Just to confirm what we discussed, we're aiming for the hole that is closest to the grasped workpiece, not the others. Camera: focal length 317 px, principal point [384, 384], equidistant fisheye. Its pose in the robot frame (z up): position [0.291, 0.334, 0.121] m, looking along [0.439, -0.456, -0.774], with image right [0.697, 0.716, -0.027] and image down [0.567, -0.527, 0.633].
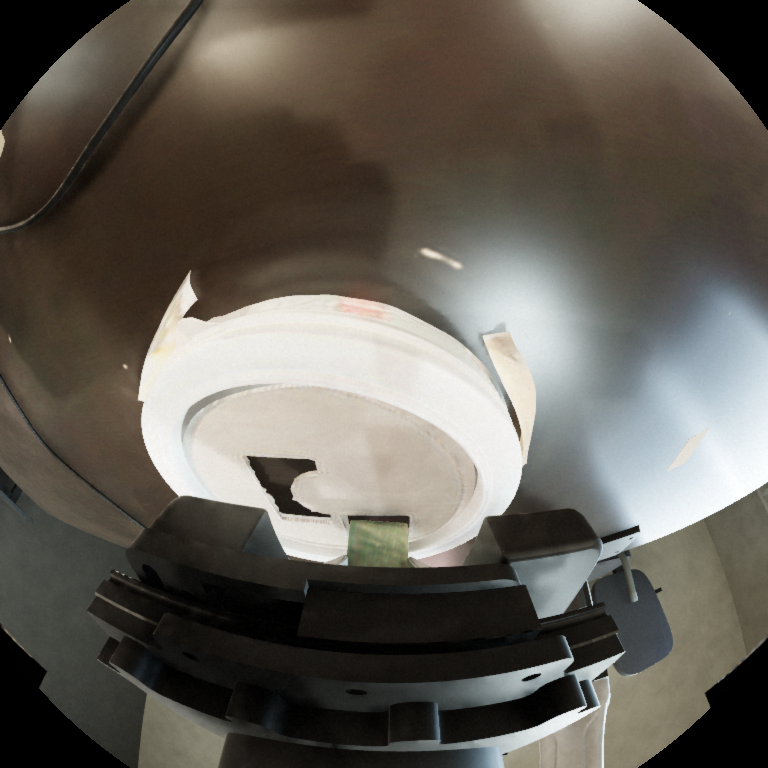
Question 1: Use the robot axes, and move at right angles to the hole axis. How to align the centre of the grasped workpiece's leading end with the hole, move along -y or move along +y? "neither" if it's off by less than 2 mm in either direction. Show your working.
Move right ≈ -0.4 mm, along [0.72, 0.69, 0.00]
Move farther from the camera ≈ 3.7 mm, along [0.69, -0.72, 0.00]
y: -0.4 × 0.69 + 3.7 × -0.72 = -2.9 mm
Answer: -y
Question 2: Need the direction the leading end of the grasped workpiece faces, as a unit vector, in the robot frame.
[0.00, 0.00, -1.00]
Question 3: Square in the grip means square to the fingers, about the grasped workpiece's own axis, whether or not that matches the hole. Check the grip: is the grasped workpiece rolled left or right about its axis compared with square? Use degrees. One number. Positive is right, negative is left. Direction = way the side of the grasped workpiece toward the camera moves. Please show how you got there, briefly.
Across its leading end, its midline runs from [350, 530] to [404, 533]
Square in the fingers, that would run from [350, 530] to [405, 532]
So it's rolled about 2° right
Answer: +2
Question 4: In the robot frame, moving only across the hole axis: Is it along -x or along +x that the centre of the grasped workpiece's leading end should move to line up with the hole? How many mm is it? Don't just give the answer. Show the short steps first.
Move right ≈ -0.4 mm, along [0.72, 0.69, 0.00]
Move farther from the camera ≈ 3.7 mm, along [0.69, -0.72, 0.00]
x: -0.4 × 0.72 + 3.7 × 0.69 = 2.3 mm
Answer: +x, 2.3 mm
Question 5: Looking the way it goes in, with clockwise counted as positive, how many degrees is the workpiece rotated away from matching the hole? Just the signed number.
+7
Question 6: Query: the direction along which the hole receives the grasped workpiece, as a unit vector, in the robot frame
[0.00, 0.00, -1.00]
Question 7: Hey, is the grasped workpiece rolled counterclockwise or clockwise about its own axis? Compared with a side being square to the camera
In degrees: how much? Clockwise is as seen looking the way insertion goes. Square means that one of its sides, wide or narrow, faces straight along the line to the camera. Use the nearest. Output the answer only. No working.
Clockwise, 2°
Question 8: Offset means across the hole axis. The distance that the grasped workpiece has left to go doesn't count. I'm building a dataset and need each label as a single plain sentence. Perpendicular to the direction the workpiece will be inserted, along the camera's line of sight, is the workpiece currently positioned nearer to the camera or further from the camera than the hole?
It is positioned nearer to the camera.
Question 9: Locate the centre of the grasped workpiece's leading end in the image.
[377, 531]
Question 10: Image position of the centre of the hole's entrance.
[377, 529]
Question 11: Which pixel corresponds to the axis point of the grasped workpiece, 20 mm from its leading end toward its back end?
[376, 565]
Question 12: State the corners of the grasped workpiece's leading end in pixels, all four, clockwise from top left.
[349, 518], [408, 521], [402, 542], [351, 540]
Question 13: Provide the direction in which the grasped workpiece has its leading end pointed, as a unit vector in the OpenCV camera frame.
[0.03, -0.63, 0.78]
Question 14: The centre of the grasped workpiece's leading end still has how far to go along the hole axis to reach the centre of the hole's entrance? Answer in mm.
3.4 mm
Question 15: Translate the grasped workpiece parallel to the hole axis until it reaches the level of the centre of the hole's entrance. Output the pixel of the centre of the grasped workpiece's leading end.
[378, 526]
